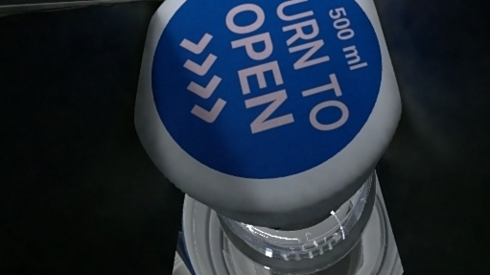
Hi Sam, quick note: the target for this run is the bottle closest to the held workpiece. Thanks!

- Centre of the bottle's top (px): (289, 154)
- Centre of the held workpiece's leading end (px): (277, 106)
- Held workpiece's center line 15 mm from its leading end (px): (268, 64)
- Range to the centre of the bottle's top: 6.7 cm
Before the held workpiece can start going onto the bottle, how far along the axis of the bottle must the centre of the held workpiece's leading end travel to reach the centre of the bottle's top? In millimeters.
Can't tell exactly from nearly end-on: probably 7 to 18 mm. A side view would help.
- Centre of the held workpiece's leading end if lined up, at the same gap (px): (285, 136)
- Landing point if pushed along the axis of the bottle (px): (282, 128)
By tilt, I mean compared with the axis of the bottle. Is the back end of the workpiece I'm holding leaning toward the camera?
Yes.
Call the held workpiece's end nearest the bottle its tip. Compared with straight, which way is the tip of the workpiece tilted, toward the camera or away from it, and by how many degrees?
Away from the camera, 2.7°
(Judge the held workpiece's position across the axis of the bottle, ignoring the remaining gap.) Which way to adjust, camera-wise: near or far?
Near.
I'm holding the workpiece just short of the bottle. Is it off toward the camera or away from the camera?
It's off away from the camera.
